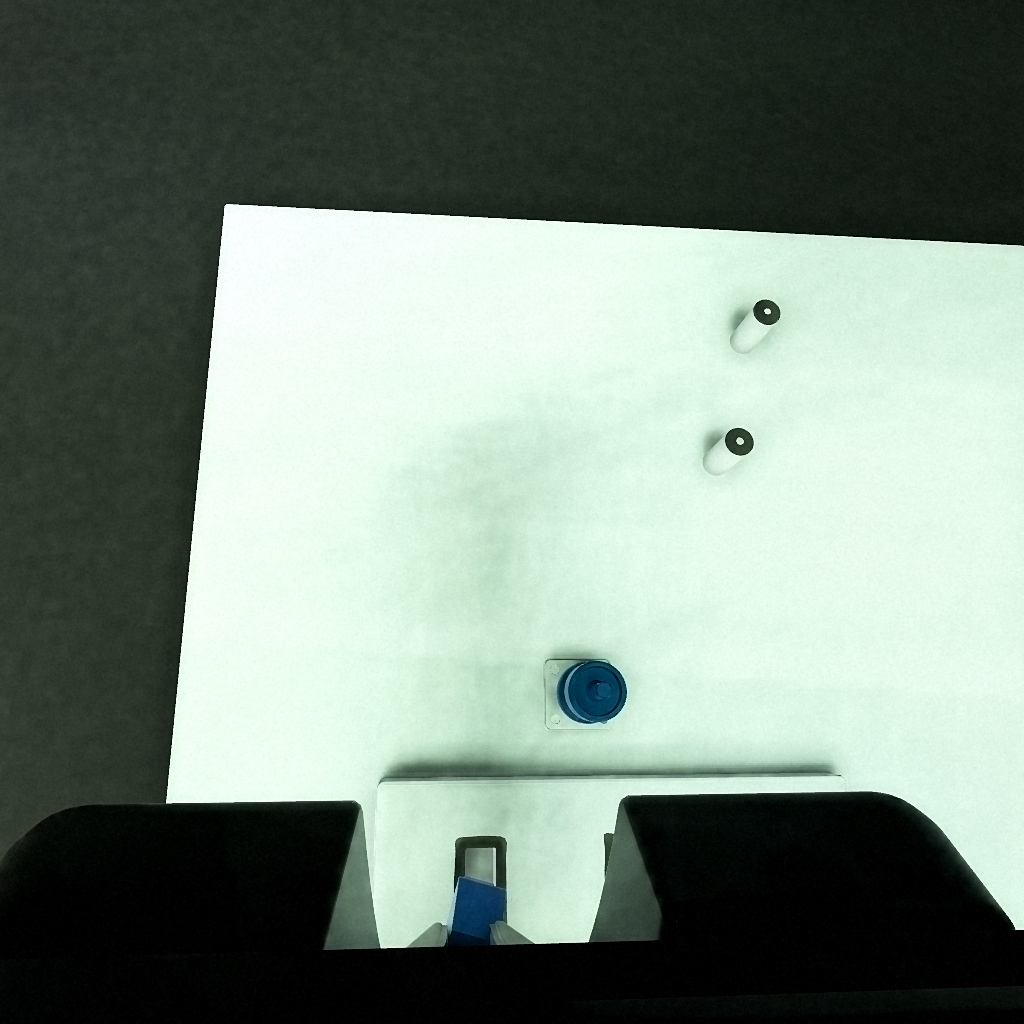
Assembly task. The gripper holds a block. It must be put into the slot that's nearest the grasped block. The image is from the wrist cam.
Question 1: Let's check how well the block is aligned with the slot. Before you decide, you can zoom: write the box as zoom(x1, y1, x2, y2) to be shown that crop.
zoom(350, 800, 550, 1000)
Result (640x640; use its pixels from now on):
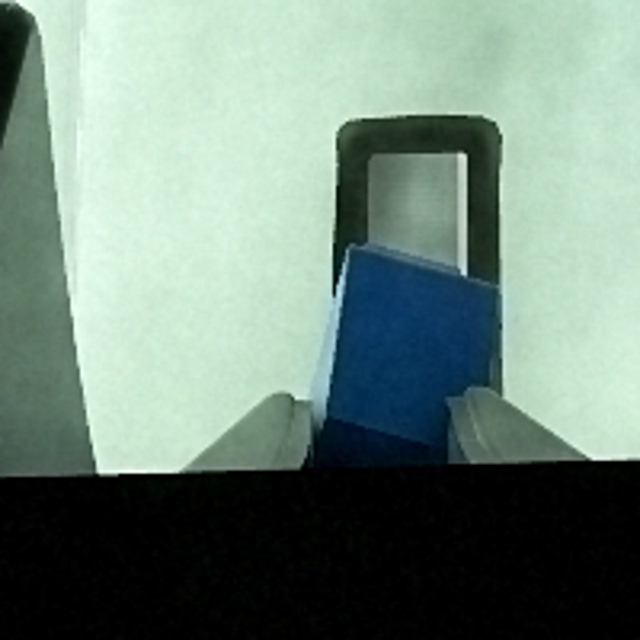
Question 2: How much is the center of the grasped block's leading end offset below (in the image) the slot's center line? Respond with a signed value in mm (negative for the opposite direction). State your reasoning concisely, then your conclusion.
Leading end at (373, 405), slot at (417, 296)
Gap along the axis ≈ 20.1 mm
Pushed straight in, it lands at (363, 332)
Its miss has a component of 34.9 px down in the image
Scale that way ≈ 15.04 px/mm
Offset = 34.9 / 15.04 = 2.3 mm
Answer: 2.3
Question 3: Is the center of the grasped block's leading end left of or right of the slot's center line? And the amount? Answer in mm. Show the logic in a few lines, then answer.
Leading end at (373, 405), slot at (417, 296)
Gap along the axis ≈ 20.1 mm
Pushed straight in, it lands at (363, 332)
Its miss has a component of 53.9 px left
Scale that way ≈ 13.8 px/mm
Offset = 53.9 / 13.8 = 3.9 mm
Answer: 3.9 mm left
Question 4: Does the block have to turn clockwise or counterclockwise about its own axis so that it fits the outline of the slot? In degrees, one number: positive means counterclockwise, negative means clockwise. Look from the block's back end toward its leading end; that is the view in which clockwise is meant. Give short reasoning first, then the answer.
Across its leading end, its midline runs from (324, 391) to (422, 419)
Matched to the slot, that would run from (322, 406) to (424, 404)
So it's rolled about 15° clockwise
Answer: 15
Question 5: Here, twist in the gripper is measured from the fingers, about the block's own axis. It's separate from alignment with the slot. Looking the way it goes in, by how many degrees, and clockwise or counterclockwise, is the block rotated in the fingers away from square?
It's rotated 16° clockwise away from square.
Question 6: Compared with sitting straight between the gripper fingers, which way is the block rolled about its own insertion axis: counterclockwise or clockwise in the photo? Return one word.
clockwise
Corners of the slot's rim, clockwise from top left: (367, 153), (469, 151), (469, 442), (364, 445)
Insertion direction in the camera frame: [-0.09, 0.25, 0.96]
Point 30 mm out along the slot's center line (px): (443, 404)
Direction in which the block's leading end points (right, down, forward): [-0.07, 0.24, 0.97]
